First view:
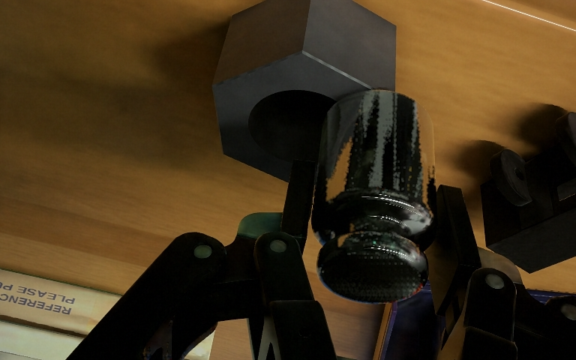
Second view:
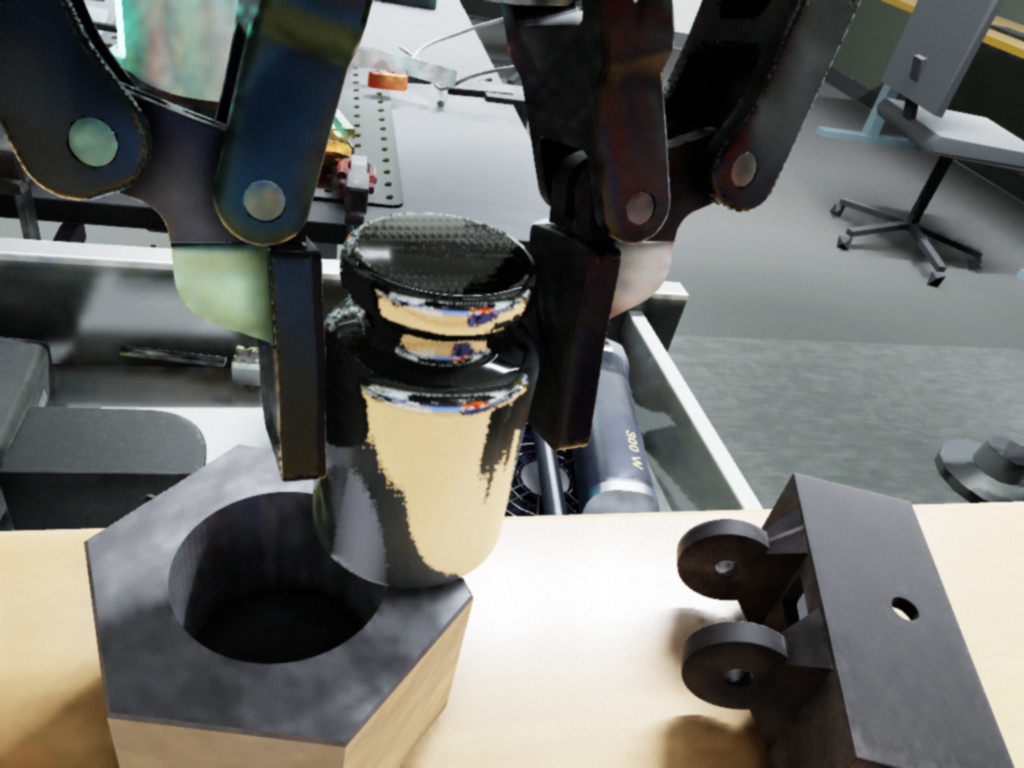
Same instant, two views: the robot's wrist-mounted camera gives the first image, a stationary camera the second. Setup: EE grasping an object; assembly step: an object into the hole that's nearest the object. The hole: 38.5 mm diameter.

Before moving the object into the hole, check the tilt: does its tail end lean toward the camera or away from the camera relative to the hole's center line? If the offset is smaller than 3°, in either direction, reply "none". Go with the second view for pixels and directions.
none
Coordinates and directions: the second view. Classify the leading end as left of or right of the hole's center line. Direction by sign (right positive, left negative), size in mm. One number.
23
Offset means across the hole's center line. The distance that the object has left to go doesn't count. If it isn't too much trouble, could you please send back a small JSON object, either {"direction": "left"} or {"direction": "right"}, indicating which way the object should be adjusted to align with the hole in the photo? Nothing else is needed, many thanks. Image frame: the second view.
{"direction": "left"}
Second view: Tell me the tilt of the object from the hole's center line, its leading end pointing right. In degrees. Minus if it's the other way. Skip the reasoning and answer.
1
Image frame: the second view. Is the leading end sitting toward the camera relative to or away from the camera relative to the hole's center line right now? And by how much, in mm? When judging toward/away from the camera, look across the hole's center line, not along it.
Away, 14 mm
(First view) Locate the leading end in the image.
(377,129)
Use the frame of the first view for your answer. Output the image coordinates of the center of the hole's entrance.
(301,129)
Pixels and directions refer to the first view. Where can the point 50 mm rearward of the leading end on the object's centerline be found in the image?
(372,250)
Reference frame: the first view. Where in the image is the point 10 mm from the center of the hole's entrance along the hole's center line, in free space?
(298,151)
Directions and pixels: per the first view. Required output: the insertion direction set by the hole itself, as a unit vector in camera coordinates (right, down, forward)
[0.12, -0.78, 0.61]
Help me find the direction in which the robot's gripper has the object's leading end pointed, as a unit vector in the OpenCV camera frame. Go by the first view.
[0.12, -0.77, 0.63]
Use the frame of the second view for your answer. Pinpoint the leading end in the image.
(408,515)
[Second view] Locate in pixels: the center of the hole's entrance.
(283,568)
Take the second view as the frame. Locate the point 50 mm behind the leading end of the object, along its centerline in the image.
(437,303)
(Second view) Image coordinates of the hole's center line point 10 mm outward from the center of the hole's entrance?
(283,532)
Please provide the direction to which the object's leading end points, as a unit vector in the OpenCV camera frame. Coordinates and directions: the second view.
[-0.17, 0.80, 0.57]
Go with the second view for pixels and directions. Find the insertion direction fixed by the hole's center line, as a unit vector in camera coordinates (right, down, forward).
[-0.19, 0.78, 0.59]
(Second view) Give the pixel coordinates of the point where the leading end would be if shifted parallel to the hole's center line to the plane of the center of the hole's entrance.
(408,517)
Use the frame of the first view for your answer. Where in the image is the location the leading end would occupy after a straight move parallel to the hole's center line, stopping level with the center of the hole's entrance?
(377,127)
